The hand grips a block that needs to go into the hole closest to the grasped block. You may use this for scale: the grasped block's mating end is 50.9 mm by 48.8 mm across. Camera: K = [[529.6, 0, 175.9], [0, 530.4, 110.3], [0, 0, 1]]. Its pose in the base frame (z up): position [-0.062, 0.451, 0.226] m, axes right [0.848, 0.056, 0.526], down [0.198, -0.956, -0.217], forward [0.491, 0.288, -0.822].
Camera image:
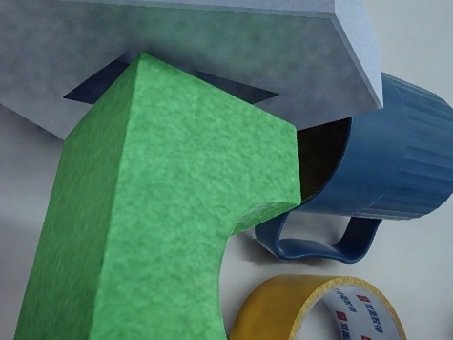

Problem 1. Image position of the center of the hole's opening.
[165, 95]

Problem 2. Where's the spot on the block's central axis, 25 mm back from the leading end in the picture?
[165, 207]

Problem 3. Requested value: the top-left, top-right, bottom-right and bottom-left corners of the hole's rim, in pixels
[60, 97], [127, 50], [280, 94], [190, 126]

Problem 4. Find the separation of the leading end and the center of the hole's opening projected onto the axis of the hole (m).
0.0130

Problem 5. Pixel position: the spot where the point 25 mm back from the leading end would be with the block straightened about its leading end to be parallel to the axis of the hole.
[169, 216]

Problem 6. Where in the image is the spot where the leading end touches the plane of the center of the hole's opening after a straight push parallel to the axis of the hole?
[177, 88]

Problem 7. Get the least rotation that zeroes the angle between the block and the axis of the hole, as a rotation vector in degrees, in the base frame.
[15, 0, 12]

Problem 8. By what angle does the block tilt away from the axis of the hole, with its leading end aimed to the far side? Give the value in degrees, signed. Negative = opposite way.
19

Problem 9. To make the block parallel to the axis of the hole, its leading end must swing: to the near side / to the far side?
near side

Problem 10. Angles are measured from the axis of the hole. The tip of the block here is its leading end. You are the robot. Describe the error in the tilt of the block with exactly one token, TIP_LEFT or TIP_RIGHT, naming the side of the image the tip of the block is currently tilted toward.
TIP_RIGHT

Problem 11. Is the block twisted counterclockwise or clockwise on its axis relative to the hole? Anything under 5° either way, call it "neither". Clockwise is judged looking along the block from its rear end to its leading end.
neither

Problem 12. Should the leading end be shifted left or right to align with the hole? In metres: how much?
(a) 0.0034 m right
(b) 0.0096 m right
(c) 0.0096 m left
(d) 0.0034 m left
d

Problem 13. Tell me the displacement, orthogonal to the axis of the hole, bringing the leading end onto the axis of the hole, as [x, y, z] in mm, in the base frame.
[1.1, 0.0, -8.7]

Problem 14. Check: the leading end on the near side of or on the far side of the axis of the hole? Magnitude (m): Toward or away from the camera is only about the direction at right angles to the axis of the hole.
0.0080 m to the near side

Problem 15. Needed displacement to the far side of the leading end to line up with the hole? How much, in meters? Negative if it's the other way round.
0.0080

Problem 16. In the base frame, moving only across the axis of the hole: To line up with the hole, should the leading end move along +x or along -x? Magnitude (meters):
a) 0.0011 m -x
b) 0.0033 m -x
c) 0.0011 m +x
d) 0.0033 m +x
c
